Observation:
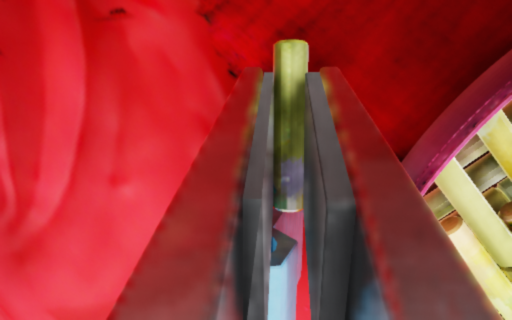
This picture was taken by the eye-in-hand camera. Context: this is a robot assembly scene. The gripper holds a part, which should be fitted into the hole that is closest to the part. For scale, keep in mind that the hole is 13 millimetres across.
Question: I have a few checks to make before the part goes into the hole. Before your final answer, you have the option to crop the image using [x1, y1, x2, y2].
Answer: [150, 10, 430, 290]
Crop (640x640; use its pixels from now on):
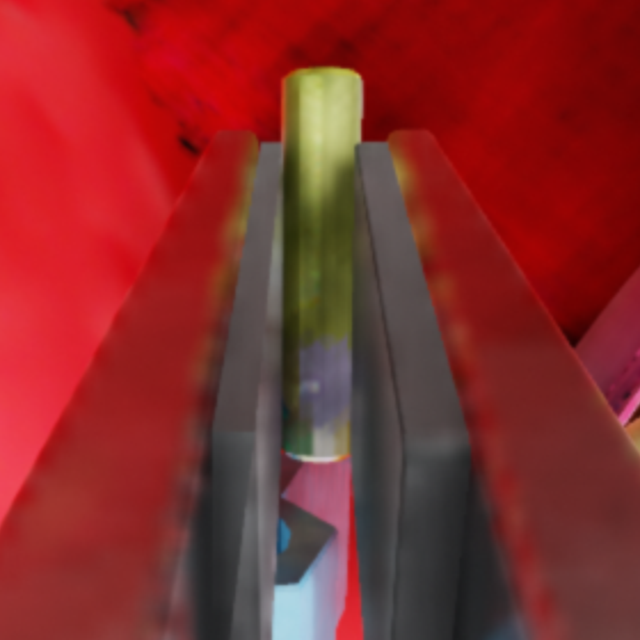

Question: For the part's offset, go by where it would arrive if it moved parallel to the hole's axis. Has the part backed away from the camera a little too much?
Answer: Yes

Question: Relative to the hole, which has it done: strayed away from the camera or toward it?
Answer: away

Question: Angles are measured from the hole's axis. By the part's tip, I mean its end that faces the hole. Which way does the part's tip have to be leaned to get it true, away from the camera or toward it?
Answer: Away

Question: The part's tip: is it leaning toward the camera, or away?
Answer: toward

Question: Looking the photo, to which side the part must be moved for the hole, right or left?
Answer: Left

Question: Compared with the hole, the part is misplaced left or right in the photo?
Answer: Right
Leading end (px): [318, 454]
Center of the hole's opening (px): [222, 534]
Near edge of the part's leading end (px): [320, 464]
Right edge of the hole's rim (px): [291, 535]
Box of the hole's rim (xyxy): [155, 503, 289, 569]
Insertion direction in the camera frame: [0.00, 0.96, 0.29]
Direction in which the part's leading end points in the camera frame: [0.00, 0.99, 0.13]
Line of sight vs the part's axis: 76 degrees
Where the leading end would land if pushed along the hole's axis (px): [317, 504]
